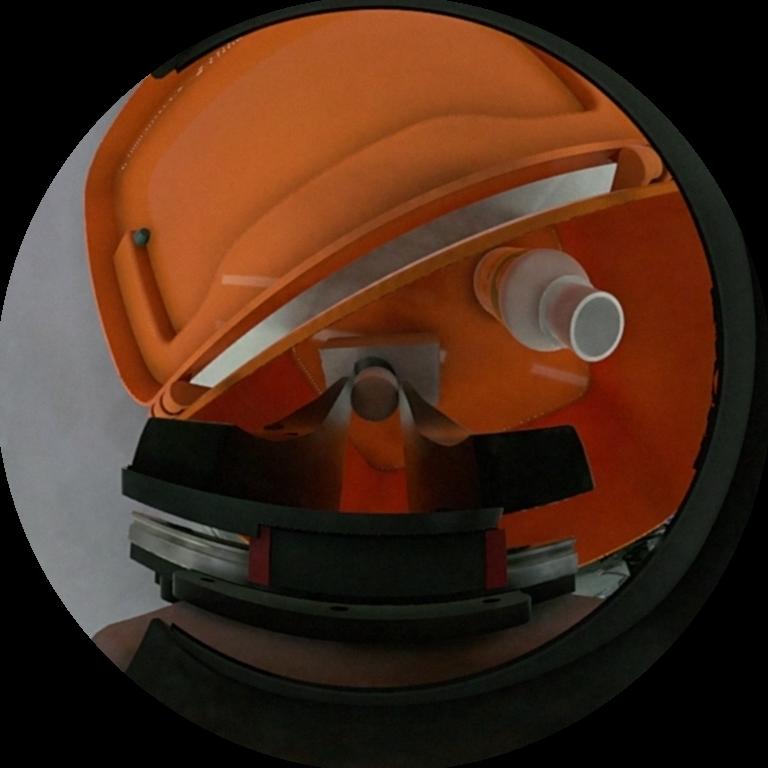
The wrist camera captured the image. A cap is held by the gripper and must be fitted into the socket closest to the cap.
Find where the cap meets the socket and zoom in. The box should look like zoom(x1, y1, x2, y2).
zoom(320, 330, 430, 440)
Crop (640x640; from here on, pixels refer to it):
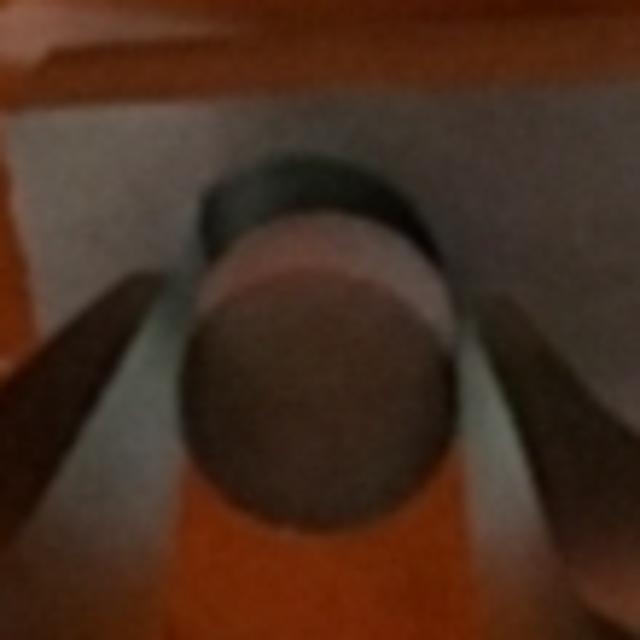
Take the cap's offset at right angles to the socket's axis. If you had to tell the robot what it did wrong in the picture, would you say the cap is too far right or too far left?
I'd say it's too far right.
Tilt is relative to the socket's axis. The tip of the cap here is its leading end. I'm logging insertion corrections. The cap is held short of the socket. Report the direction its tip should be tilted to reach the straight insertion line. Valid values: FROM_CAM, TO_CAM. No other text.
TO_CAM
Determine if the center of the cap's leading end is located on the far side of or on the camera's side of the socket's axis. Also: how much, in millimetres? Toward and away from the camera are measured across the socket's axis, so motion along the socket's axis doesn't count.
far side, 4.1 mm
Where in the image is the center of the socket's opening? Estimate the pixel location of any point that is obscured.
(307, 278)
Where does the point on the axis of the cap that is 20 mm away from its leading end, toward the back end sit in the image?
(315, 409)
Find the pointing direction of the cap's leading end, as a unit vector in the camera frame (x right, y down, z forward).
[0.01, -0.29, 0.96]
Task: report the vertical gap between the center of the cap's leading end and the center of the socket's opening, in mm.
5.1 mm
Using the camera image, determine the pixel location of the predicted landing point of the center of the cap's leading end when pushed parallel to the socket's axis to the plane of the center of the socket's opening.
(330, 319)
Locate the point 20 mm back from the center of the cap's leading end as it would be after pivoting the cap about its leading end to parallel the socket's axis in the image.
(294, 446)
